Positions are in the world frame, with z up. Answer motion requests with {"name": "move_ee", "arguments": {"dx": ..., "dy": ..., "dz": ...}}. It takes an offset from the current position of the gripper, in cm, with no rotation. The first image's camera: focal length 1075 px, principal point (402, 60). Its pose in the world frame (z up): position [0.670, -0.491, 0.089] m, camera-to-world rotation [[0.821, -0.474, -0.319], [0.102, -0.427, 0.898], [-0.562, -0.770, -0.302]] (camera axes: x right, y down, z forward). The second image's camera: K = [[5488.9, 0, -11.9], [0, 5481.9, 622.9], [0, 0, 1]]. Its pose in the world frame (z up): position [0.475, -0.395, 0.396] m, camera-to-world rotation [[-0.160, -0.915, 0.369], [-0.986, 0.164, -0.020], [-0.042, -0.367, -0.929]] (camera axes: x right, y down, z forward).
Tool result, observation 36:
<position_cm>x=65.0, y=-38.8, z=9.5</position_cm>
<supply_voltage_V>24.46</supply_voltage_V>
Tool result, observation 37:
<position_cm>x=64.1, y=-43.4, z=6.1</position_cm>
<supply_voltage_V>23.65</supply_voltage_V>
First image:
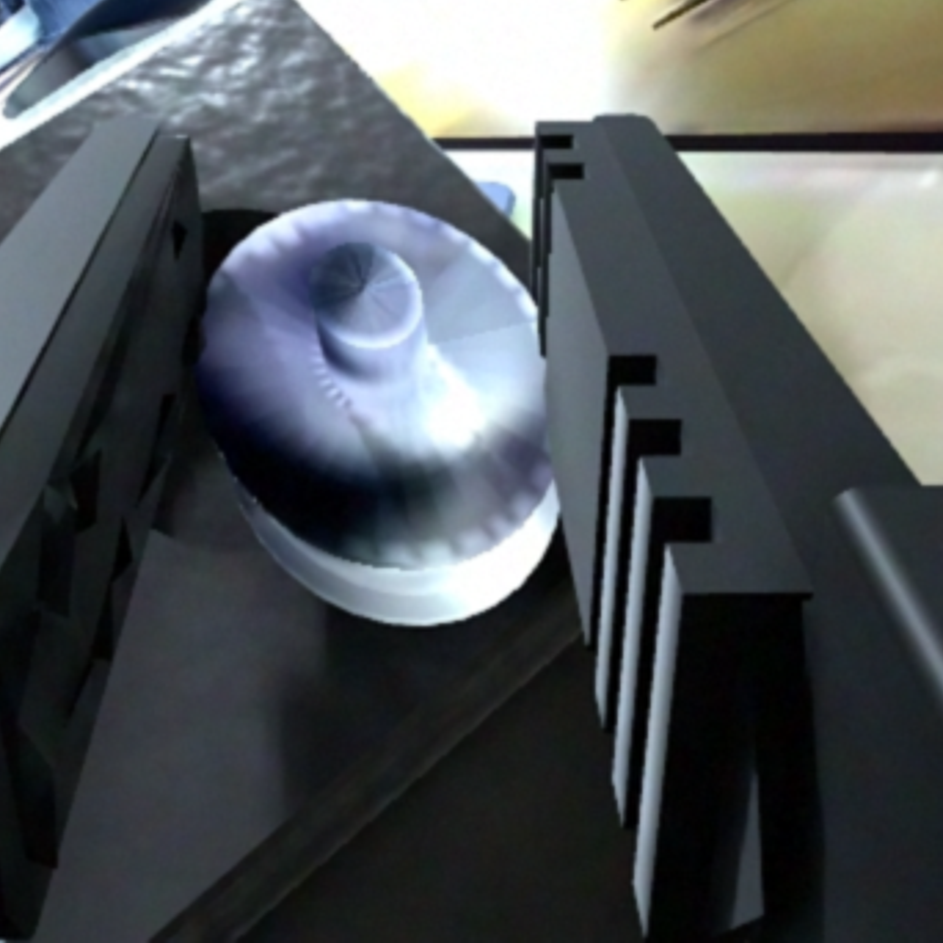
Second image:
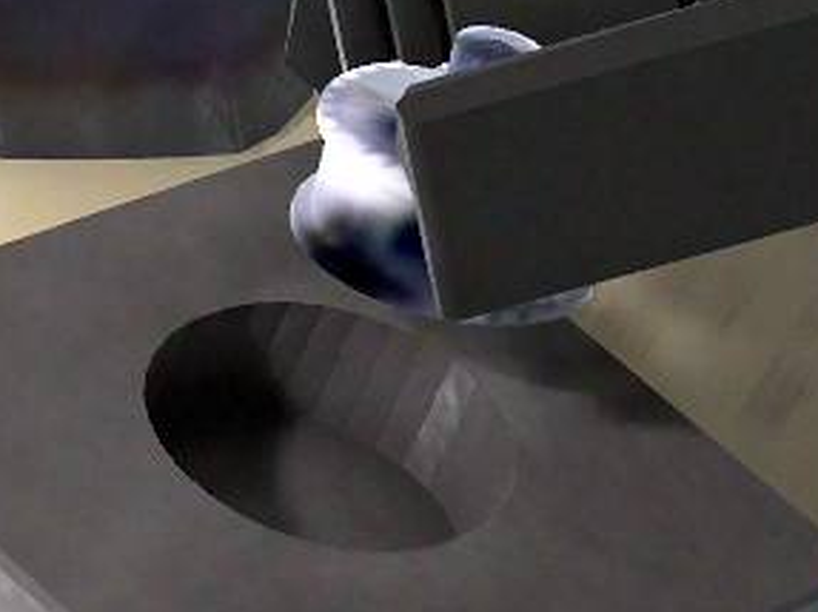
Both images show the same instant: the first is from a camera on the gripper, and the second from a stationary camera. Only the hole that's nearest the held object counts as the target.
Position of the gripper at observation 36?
x=65.0, y=-38.8, z=9.5

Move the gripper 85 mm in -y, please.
{"name": "move_ee", "arguments": {"dx": 0.0, "dy": -8.5, "dz": 0.0}}

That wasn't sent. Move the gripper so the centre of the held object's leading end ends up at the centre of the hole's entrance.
{"name": "move_ee", "arguments": {"dx": -1.4, "dy": 1.0, "dz": 0.4}}
